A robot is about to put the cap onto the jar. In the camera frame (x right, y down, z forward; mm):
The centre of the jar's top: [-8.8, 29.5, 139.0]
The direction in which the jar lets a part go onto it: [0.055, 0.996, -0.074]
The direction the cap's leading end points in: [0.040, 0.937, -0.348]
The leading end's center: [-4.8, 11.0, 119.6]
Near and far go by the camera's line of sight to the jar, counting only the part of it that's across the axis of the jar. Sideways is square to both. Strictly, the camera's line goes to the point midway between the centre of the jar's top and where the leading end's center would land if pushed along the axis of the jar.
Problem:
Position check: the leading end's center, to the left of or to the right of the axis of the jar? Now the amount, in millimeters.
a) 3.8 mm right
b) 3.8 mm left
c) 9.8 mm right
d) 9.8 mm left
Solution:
a
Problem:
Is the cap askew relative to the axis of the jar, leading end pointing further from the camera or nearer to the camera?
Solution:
nearer
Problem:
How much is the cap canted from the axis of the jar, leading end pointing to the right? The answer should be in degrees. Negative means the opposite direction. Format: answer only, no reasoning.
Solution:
-1.7
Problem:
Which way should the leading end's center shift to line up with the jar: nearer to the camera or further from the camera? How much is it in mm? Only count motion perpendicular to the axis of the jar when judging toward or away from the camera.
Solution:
21.0 mm further
